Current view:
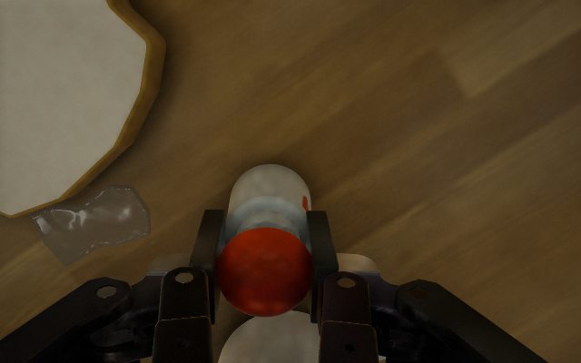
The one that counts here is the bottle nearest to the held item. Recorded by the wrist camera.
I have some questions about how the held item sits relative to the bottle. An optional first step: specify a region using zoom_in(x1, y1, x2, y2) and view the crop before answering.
zoom_in(180, 190, 330, 340)
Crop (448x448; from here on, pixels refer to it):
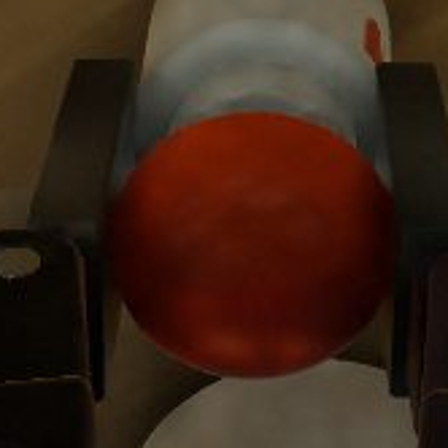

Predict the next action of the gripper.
Swing the held item's rear end 9° toward the viewer, pivoting on its leading end. Shift the held item 2 mm toward the viewer. Then guide it straight on.

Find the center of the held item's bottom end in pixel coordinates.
(254, 229)

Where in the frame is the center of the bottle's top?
(259, 185)

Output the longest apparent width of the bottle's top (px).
201

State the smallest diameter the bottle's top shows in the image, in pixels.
181

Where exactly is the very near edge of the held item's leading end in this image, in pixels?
(264, 108)

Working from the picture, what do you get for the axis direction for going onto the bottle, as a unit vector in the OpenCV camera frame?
[-0.02, -0.28, 0.96]

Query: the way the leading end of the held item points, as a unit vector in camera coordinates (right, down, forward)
[-0.04, -0.42, 0.91]

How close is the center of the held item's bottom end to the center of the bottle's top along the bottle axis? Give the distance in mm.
6 mm

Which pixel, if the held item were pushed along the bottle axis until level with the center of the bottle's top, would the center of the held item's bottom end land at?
(256, 204)
